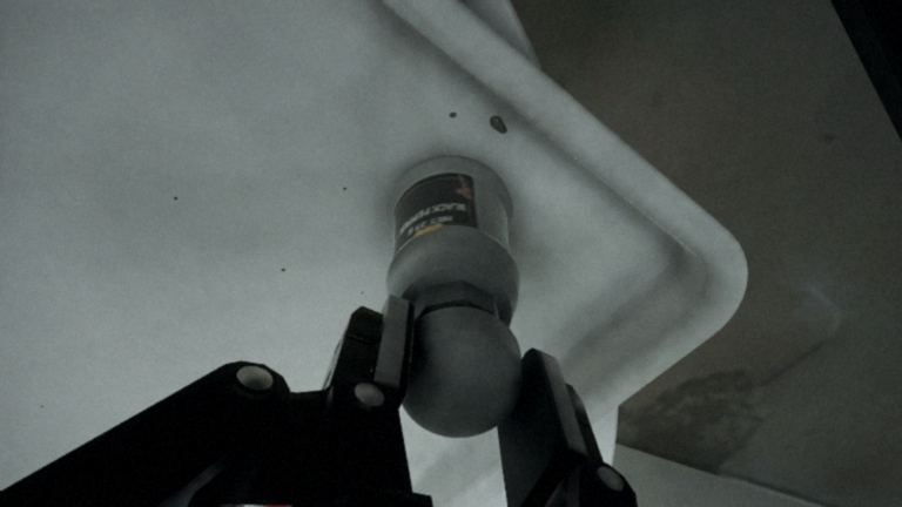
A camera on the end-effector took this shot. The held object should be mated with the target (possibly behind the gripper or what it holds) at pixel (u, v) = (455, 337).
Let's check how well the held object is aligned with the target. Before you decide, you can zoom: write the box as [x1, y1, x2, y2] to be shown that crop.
[370, 270, 560, 460]
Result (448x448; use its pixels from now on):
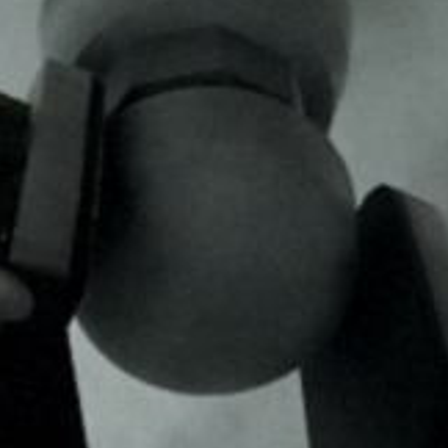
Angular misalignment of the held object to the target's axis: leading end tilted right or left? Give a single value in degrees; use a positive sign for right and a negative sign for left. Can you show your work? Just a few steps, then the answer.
Leading end at (206, 222)
10 mm back along its center line: (211, 276)
If it were straight, that would be at (210, 293)
The difference has a component of 2.6 px right
At about 10.29 px/mm, that's 2.6 / 10.29 = 0.3 mm
Its tail end leans asin(0.3 / 10) = 2° that way, so its leading end points left
Final answer: -2
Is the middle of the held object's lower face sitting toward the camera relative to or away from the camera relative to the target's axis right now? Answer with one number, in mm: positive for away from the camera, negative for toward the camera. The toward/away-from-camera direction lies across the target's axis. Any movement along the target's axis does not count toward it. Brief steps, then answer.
Leading end at (206, 222), target at (200, 159)
Gap along the axis ≈ 9.5 mm
Pushed straight on, it lands at (203, 161)
Its miss has a component of 2.0 px away from the camera
Scale that way ≈ 7.02 px/mm
Offset = 2.0 / 7.02 = 0.3 mm
Final answer: +0.3
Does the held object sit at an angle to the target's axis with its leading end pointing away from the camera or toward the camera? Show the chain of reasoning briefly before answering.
Leading end at (206, 222)
10 mm back along its center line: (211, 276)
If it were straight, that would be at (210, 293)
The difference has a component of 15.2 px toward the camera
At about 7.4 px/mm, that's 15.2 / 7.4 = 2.1 mm
Its tail end leans asin(2.1 / 10) = 12° that way, so its leading end points away from the camera
Final answer: away
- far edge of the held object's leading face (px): (213, 348)
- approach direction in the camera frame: [-0.02, -0.54, 0.84]
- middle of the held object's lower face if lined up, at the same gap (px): (203, 220)
